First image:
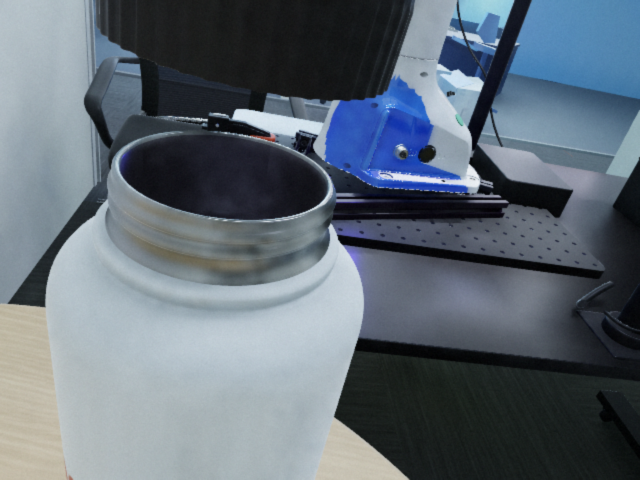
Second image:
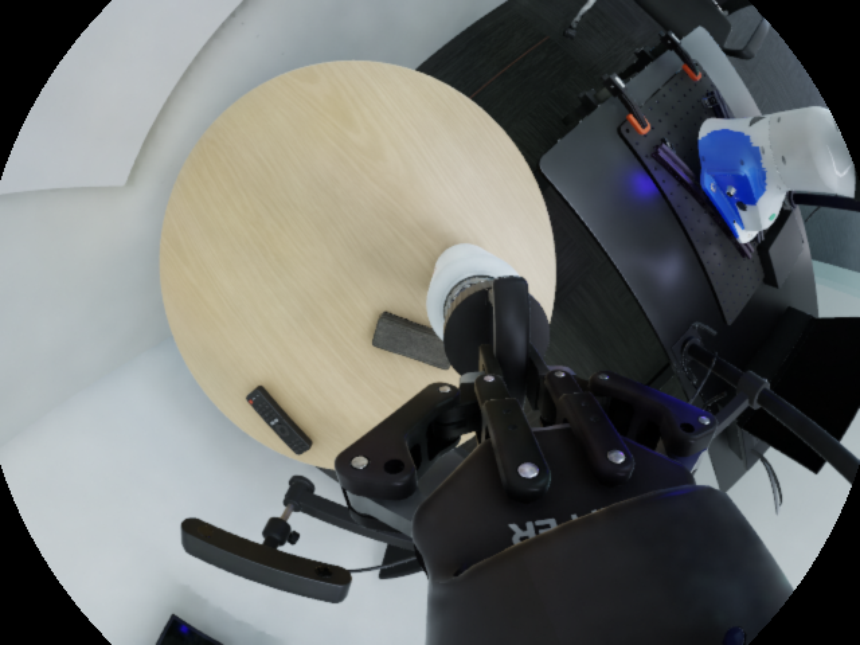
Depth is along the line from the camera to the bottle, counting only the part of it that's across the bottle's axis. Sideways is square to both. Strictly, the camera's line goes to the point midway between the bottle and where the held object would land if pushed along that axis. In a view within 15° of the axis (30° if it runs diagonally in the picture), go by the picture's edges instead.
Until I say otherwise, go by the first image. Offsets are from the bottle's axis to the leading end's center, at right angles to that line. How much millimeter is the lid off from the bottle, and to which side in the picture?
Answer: 2.5 mm to the right

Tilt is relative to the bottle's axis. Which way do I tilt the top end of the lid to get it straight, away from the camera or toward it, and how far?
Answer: Away from the camera, 2 degrees

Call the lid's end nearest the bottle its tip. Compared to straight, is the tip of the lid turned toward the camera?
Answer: No

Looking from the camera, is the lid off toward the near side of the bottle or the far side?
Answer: Far side

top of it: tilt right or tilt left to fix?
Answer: left

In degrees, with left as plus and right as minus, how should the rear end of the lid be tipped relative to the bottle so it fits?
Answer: +2°

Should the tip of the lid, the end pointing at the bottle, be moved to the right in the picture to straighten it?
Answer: Yes
